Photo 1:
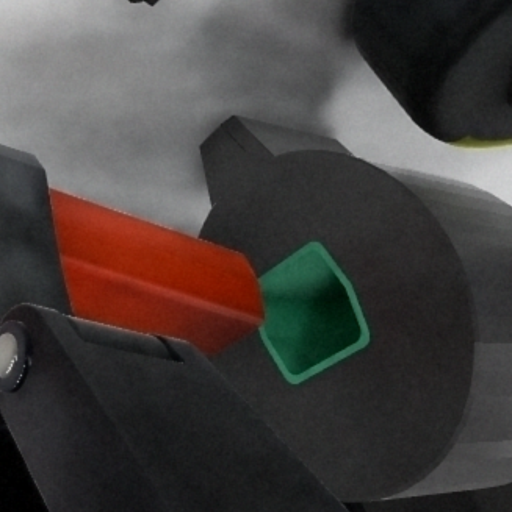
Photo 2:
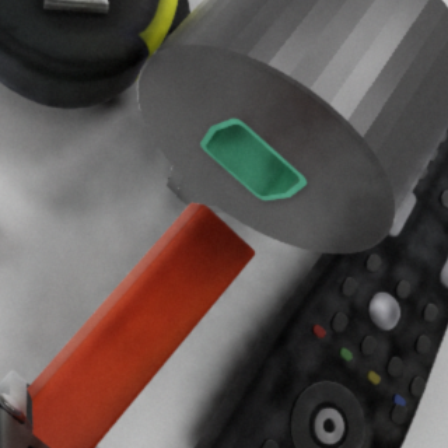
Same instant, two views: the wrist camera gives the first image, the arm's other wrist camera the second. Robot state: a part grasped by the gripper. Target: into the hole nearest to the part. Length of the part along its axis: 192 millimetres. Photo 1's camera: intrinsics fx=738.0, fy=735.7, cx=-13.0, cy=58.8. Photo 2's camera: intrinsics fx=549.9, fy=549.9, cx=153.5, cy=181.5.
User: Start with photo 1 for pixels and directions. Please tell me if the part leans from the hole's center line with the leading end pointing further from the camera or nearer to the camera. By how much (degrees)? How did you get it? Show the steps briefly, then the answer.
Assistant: If it were straight, the part would be seen about 43° from end-on
It's seen about 46° from end-on
Its rear end leans 46 - 43 = 3° further from the camera, so its leading end points nearer to the camera
=> 3 deg nearer

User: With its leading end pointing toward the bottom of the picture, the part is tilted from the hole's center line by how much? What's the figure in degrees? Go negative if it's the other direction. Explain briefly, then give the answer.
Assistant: Leading end at (227, 304)
30 mm back along its center line: (118, 270)
If it were straight, that would be at (121, 296)
The difference has a component of 25.8 px toward the top of the picture
At about 5.12 px/mm, that's 25.8 / 5.12 = 5.0 mm
Its rear end leans asin(5.0 / 30) = 10° that way, so its leading end points toward the bottom of the picture
=> +10

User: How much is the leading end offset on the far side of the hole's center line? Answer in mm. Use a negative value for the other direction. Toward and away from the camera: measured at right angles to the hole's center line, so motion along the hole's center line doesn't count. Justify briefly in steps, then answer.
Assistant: Photo 1: leading end at (227, 304), hole at (303, 312)
Photo 2: leading end at (220, 228), hole at (250, 162)
Let g be the gap along the axis, d the offset away from photo 1's camera, and s the offset downward in photo 1
s ≈ -0.5 mm
In photo 1 it looks 15.4 mm out along the axis: 0.61 g + 0.79 d = 15.4
In photo 2 it looks 17.7 mm out along the axis: 0.88 g + 0.32 d - 0.36 s = 17.7
Solving: g = 17.8 mm, d = 5.7 mm
=> +5.7
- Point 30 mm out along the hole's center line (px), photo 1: (206, 305)
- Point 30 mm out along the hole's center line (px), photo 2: (183, 252)
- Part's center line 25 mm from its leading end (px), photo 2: (155, 305)
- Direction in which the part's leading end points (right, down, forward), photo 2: [0.66, -0.73, 0.20]
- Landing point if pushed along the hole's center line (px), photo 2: (257, 177)
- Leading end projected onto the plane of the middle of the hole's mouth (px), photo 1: (282, 308)
